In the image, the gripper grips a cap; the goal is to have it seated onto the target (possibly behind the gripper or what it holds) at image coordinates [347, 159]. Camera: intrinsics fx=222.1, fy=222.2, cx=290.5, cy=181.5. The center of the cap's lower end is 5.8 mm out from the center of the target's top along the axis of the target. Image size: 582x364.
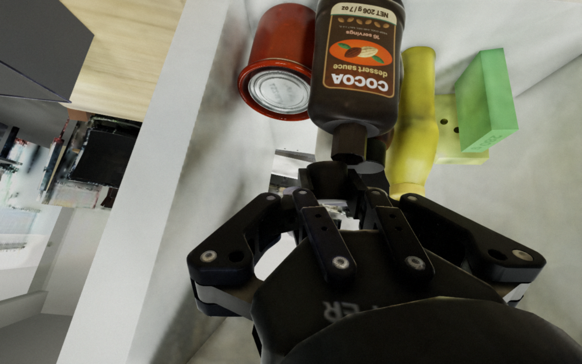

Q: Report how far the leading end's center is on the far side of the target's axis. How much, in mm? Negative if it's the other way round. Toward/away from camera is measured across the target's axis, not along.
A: 3
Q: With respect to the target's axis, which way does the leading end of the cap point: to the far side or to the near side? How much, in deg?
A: 4.6 deg to the near side
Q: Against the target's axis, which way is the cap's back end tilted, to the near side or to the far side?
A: Far side
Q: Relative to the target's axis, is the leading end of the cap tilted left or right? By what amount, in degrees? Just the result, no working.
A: 7.3 deg left
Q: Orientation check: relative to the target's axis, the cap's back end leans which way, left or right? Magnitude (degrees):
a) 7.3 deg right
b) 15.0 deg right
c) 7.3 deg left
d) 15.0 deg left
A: a
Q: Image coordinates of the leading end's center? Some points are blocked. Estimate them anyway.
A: (326, 166)
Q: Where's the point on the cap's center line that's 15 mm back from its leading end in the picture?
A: (327, 186)
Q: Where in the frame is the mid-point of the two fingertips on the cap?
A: (324, 180)
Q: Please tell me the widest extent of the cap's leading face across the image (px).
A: 41
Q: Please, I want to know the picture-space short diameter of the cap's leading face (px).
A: 11
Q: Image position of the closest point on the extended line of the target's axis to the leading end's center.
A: (347, 166)
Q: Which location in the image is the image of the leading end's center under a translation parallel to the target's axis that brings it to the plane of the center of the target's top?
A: (327, 159)
